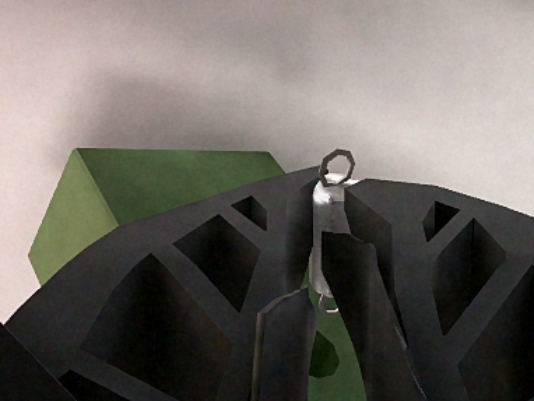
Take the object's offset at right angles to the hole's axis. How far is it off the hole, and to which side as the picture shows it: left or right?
1 mm to the right

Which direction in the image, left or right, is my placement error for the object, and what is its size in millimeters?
Right, 1 mm

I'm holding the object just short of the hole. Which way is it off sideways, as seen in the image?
Right.

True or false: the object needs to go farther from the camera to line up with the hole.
False

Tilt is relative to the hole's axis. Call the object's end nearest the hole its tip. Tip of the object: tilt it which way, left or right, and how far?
24° to the left

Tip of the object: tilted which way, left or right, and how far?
24° to the right
